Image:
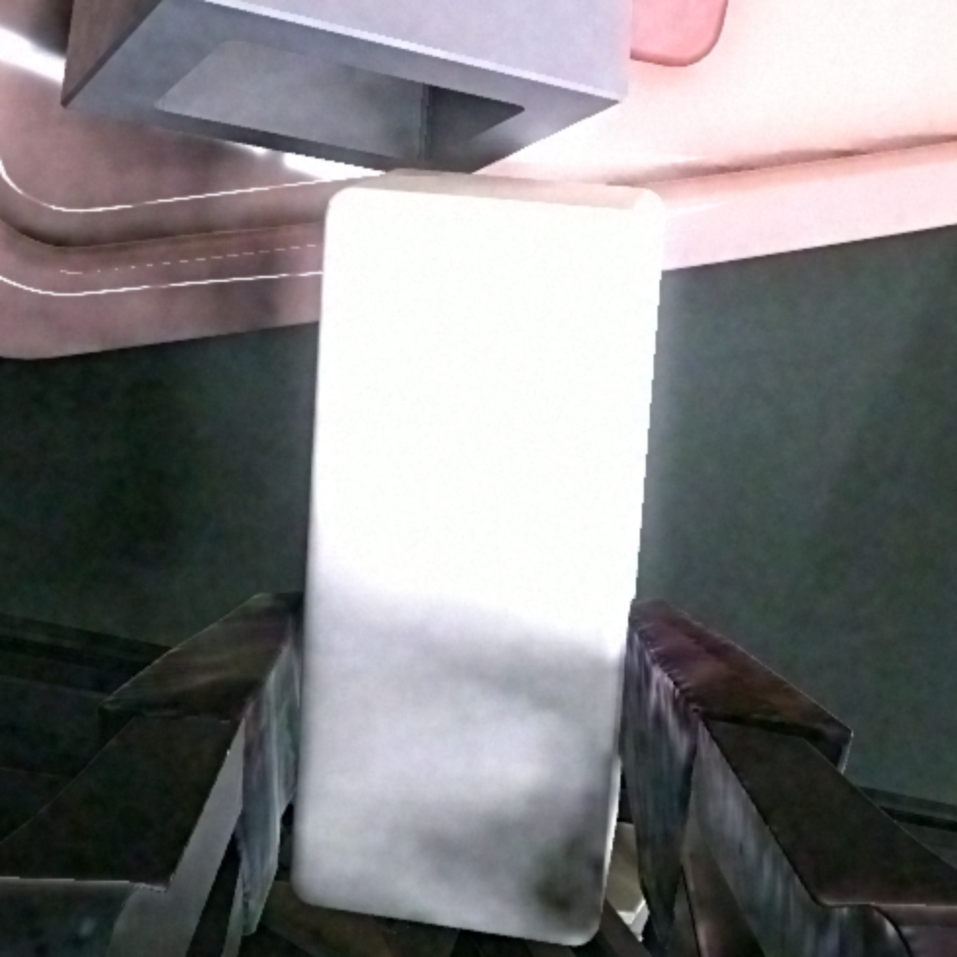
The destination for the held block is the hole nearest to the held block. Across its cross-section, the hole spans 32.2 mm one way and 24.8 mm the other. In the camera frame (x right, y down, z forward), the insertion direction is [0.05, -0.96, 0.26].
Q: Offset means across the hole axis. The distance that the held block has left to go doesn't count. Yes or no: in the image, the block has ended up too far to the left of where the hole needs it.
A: No
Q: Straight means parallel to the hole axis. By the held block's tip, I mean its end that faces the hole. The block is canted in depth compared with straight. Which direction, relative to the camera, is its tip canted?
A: Toward the camera
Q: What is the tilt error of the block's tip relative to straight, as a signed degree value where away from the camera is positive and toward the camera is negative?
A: -22°
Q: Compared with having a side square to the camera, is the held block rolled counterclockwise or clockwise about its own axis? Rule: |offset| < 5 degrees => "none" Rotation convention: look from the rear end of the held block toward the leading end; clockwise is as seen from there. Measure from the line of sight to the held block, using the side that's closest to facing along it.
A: Counterclockwise
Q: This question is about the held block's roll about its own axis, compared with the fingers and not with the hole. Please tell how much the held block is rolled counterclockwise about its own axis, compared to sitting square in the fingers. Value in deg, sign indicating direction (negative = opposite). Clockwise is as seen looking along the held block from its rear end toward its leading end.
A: 13
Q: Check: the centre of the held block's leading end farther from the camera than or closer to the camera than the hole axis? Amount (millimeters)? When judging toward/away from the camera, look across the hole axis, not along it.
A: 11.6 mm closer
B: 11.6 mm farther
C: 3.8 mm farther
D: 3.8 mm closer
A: D
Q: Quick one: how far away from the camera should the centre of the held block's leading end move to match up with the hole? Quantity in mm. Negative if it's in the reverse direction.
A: 3.8
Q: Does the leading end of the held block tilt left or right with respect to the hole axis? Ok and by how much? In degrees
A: 1 degree left
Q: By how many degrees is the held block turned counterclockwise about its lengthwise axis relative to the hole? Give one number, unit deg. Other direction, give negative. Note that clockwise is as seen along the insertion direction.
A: 37
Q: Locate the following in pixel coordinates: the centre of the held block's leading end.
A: (505, 187)
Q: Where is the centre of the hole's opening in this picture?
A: (336, 107)
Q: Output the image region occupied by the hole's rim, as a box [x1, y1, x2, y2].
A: [150, 37, 530, 163]
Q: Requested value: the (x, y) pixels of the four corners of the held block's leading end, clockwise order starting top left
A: (324, 186), (385, 165), (665, 188), (651, 213)
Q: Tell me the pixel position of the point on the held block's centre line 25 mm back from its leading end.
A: (489, 429)
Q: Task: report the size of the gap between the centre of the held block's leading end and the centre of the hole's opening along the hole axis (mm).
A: 8.4
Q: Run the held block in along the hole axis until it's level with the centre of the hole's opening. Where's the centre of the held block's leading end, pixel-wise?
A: (510, 108)
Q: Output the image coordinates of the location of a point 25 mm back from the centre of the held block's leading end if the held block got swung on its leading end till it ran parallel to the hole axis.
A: (492, 437)
